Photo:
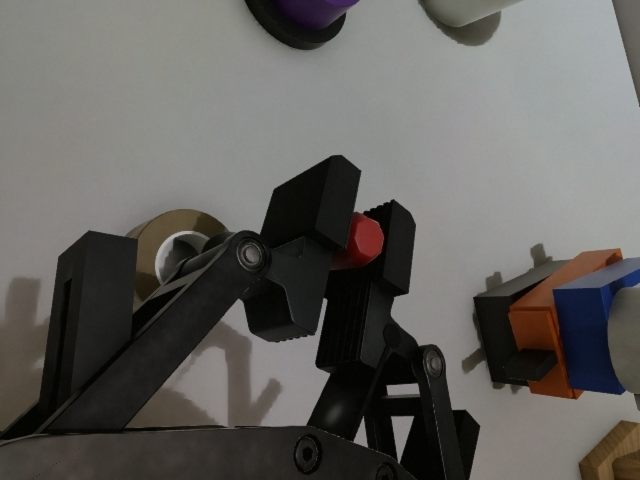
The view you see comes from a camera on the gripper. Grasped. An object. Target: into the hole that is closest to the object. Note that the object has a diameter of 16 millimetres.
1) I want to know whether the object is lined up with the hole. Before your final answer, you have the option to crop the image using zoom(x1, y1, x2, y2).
zoom(100, 130, 330, 360)
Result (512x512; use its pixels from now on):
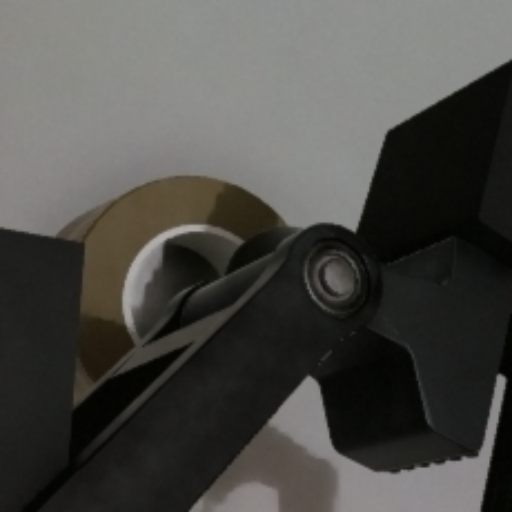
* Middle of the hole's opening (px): x=201, y=301
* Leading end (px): x=281, y=290
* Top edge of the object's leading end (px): x=269, y=229
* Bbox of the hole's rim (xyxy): [130, 231, 266, 373]
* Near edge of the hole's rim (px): x=131, y=315
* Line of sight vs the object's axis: 26 deg
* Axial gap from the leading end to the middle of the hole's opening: 2 mm
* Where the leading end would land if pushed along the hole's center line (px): x=275, y=291
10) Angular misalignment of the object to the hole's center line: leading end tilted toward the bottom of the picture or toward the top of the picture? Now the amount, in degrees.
1 deg up
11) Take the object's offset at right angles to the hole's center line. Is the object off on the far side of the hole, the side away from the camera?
Yes
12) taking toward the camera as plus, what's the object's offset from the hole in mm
-10 mm
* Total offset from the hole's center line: 10 mm
